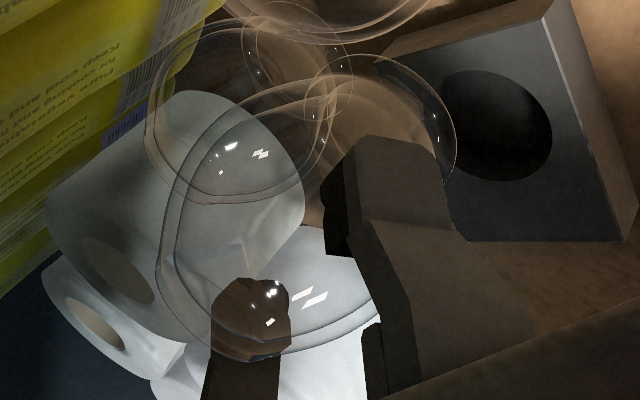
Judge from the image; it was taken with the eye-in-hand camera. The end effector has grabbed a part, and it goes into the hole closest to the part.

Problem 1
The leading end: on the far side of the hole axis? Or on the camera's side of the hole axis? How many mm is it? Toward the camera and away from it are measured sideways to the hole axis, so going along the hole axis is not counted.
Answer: Camera's side, 24 mm
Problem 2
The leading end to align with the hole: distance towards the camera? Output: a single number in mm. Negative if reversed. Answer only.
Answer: -24
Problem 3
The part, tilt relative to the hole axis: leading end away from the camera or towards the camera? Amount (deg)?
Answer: Away, 5 degrees
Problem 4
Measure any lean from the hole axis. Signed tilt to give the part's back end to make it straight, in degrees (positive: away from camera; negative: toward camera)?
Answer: +5°
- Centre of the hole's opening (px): (484, 129)
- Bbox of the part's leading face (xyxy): [315, 52, 457, 193]
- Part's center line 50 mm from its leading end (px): (281, 234)
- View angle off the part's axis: 42 degrees
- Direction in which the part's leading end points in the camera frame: [0.53, -0.57, 0.63]
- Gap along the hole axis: 52 mm
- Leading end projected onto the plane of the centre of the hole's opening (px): (457, 39)
